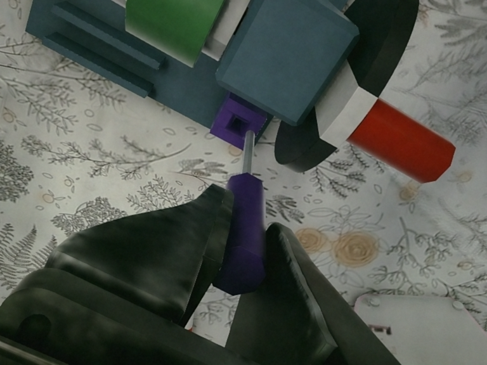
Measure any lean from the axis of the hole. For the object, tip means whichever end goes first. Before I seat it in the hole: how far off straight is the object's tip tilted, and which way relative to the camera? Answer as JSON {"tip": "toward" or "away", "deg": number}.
{"tip": "away", "deg": 7}

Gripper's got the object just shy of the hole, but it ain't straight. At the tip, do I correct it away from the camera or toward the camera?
Toward

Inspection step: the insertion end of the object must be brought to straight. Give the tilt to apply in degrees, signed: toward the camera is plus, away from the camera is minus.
7°

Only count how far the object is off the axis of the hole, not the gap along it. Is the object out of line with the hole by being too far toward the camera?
No

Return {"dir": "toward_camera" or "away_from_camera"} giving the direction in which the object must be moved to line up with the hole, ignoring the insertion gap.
{"dir": "toward_camera"}

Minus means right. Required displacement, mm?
8.1 mm
